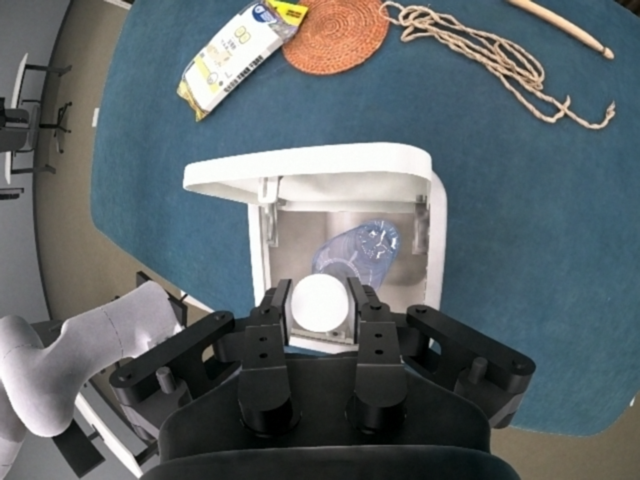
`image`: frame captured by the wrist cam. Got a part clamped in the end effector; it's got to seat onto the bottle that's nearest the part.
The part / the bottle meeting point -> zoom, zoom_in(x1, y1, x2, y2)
zoom_in(270, 240, 380, 350)
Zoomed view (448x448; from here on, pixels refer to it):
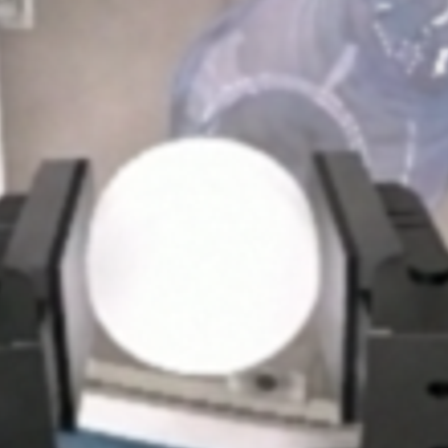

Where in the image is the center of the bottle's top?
(278, 162)

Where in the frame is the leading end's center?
(202, 243)

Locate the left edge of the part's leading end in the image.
(89, 244)

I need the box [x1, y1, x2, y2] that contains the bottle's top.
[192, 72, 367, 247]

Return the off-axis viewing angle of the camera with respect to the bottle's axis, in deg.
26

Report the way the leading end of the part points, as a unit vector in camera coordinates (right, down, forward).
[-0.01, -0.21, 0.98]

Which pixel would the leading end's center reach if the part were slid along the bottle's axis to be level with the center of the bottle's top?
(280, 165)

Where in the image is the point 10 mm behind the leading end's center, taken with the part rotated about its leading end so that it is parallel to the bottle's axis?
(174, 271)

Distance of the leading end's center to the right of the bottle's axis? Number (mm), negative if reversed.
0.5

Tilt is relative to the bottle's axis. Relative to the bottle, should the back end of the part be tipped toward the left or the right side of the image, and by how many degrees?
Toward the left side, 22 degrees

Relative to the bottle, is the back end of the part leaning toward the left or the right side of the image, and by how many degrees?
Toward the right side, 22 degrees
